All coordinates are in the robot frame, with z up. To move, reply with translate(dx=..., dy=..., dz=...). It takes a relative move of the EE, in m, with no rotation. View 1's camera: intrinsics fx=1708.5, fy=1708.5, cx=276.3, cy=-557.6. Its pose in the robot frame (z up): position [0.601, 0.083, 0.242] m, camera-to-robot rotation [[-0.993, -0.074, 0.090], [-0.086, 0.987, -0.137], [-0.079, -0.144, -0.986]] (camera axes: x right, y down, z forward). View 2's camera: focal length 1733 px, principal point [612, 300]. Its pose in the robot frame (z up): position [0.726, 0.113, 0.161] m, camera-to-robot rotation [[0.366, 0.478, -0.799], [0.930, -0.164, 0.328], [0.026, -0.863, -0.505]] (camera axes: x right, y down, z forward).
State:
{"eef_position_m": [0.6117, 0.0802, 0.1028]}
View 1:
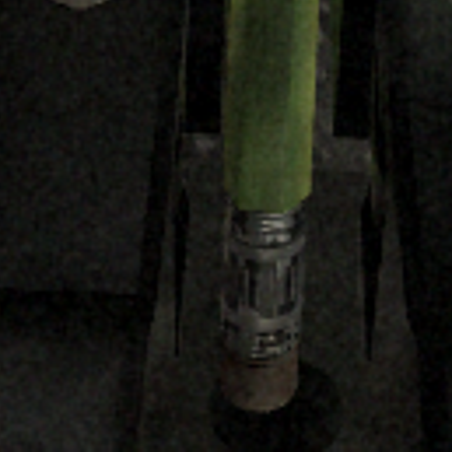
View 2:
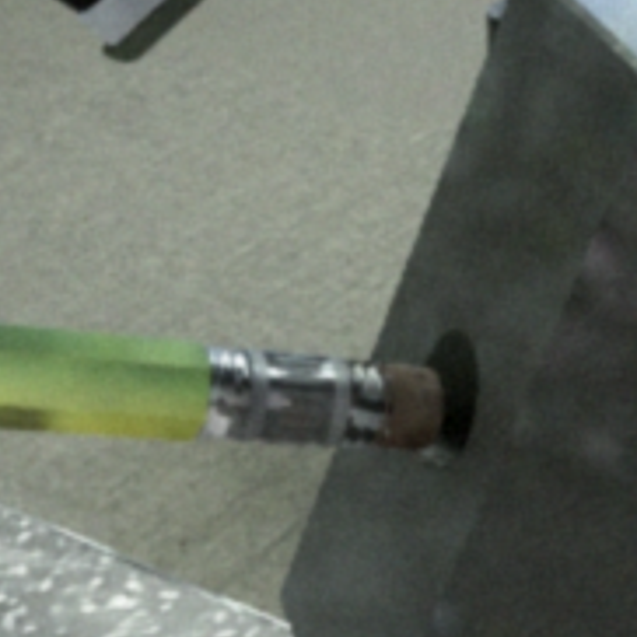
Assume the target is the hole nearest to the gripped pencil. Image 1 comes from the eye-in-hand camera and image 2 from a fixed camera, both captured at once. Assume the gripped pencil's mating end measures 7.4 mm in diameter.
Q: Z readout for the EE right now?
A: 0.1028 m

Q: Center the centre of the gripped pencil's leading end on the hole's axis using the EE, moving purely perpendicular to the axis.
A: translate(dx=-0.0017, dy=0.0000, dz=0.0000)

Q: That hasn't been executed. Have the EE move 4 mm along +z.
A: translate(dx=0.0000, dy=0.0000, dz=0.0040)
